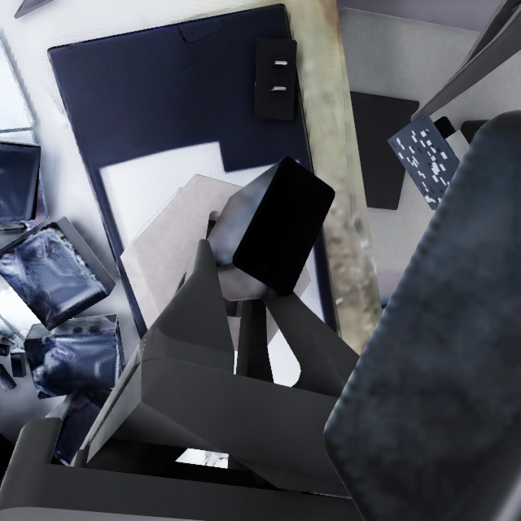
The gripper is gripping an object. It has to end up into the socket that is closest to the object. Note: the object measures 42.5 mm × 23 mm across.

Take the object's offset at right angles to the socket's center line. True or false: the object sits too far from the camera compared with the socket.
True
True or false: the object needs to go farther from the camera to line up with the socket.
False
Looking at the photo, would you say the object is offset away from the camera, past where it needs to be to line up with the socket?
Yes
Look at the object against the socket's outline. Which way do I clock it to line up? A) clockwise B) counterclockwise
B
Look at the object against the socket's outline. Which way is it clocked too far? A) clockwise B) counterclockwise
A
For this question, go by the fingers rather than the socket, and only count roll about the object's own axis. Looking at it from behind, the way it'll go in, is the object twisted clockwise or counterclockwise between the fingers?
clockwise
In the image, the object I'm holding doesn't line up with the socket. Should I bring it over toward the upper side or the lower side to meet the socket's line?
lower
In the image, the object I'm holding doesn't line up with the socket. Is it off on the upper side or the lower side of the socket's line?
upper
